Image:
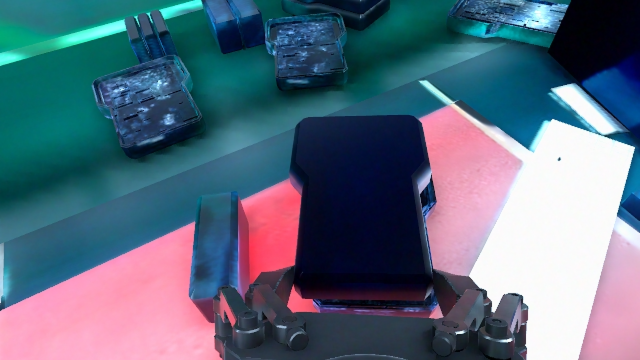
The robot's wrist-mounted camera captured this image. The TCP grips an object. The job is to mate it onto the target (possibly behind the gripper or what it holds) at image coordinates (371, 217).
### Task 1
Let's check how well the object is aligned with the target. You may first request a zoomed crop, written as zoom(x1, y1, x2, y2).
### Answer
zoom(190, 0, 550, 360)
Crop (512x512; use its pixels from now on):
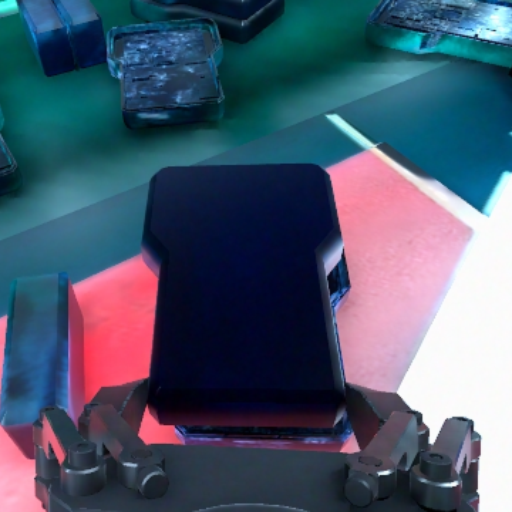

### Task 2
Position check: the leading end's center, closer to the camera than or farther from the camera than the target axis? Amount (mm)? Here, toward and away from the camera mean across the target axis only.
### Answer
Closer, 8.1 mm

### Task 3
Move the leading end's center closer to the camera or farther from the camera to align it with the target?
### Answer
Farther

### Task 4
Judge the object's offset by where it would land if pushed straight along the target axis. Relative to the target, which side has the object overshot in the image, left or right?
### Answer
Left

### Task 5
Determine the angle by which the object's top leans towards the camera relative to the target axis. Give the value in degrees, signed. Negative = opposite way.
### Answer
0

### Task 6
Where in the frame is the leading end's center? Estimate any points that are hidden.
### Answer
(241, 288)

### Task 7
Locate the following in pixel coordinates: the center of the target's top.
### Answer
(257, 308)

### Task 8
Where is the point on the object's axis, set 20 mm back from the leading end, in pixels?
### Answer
(241, 262)

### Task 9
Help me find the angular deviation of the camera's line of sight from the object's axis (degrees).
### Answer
37 degrees

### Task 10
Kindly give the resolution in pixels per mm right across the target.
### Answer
1.8

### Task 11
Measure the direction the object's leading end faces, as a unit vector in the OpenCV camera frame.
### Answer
[0.07, 0.65, 0.76]

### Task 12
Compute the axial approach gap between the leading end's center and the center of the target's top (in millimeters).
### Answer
28.5 mm

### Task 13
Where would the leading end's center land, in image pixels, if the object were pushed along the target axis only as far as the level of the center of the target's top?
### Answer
(239, 319)

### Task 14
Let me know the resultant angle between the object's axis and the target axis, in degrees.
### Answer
1 degree
